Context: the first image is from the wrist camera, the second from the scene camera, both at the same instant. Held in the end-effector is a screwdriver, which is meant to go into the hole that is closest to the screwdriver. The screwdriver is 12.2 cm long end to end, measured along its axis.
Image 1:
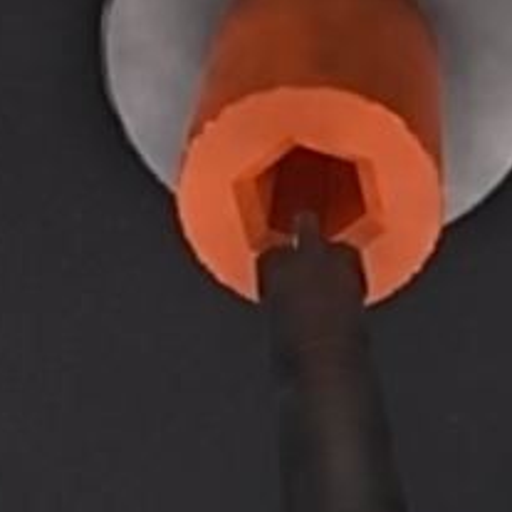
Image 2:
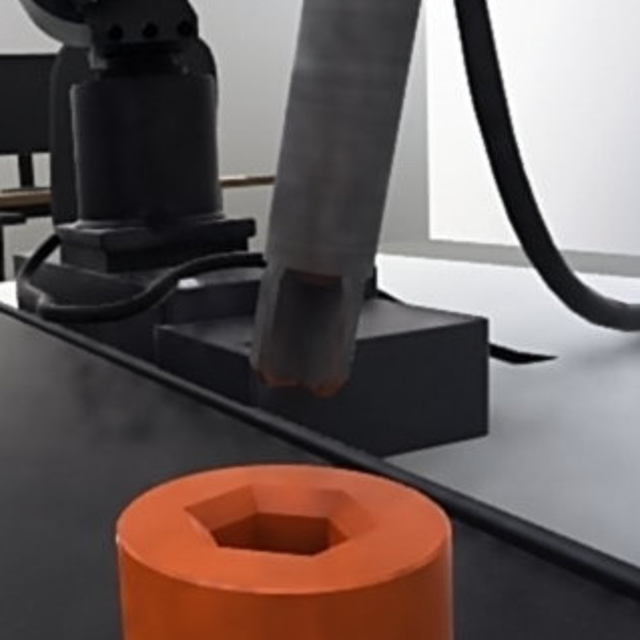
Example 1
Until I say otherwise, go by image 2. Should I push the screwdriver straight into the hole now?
No. Tilt the screwdriver's rear end 11 degrees left, pivoting on its leading end. Move the screwdriver 2.1 mm left. Then guide it straight in.
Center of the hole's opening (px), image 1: (309, 206)
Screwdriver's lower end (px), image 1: (307, 251)
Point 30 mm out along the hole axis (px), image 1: (289, 388)
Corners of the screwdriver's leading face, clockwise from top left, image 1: (303, 200), (361, 246), (310, 299), (252, 255)
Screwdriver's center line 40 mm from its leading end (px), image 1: (340, 481)
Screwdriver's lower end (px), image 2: (297, 382)
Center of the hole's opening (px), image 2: (278, 516)
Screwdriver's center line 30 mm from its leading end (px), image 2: (358, 15)
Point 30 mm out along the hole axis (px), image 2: (264, 163)
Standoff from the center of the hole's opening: 11.5 mm
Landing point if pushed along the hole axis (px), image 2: (302, 512)
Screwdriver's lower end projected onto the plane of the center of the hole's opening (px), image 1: (314, 188)
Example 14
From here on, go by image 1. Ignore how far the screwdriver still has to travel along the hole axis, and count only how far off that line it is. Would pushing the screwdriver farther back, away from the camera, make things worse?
No
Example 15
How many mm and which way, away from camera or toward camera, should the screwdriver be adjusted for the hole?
2.2 mm away from the camera.
